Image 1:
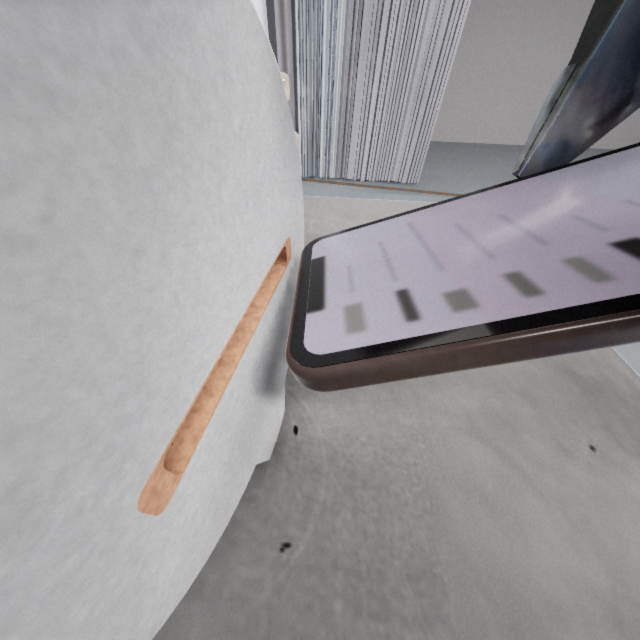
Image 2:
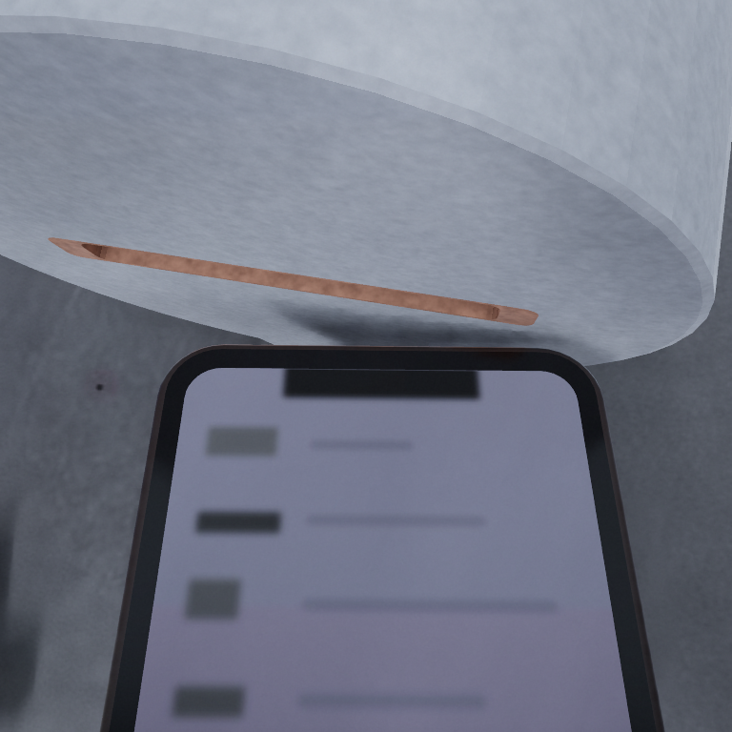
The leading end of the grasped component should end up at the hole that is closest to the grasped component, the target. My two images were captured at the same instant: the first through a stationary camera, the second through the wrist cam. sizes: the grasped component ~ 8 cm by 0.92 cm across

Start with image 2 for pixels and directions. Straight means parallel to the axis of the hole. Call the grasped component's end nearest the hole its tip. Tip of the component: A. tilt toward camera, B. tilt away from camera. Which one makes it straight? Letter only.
A
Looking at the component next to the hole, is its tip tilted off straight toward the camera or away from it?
Its tip is tilted off away from the camera.
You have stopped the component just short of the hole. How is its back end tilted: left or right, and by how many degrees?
Right, 8°
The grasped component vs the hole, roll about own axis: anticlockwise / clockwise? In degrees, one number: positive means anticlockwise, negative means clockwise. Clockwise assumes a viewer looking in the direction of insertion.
-4
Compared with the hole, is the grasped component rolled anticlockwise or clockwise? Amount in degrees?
Clockwise, 4 degrees
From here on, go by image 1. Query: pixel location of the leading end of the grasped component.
(298, 297)
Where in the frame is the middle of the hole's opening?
(249, 324)
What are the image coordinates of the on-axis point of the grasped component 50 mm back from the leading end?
(440, 261)
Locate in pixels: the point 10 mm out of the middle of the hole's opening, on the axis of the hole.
(280, 329)
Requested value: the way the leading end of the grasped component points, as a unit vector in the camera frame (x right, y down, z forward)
[-0.95, 0.21, 0.21]
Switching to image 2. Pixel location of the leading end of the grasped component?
(380, 353)
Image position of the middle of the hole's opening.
(285, 281)
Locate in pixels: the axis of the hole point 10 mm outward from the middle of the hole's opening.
(275, 331)
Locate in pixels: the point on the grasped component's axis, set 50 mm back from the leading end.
(382, 634)
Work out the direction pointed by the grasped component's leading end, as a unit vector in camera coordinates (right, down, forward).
[0.01, -0.87, 0.48]
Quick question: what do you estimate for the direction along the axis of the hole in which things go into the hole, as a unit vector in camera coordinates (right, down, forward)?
[0.18, -0.97, 0.15]
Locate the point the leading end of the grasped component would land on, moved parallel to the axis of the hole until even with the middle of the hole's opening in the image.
(389, 302)
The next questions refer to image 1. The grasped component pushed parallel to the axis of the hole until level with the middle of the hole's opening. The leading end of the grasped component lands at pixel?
(271, 293)
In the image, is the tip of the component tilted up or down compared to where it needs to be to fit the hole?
down
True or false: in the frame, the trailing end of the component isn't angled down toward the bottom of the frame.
True
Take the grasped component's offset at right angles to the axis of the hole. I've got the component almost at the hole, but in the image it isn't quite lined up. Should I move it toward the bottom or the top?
bottom
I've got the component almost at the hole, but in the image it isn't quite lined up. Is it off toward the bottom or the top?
top
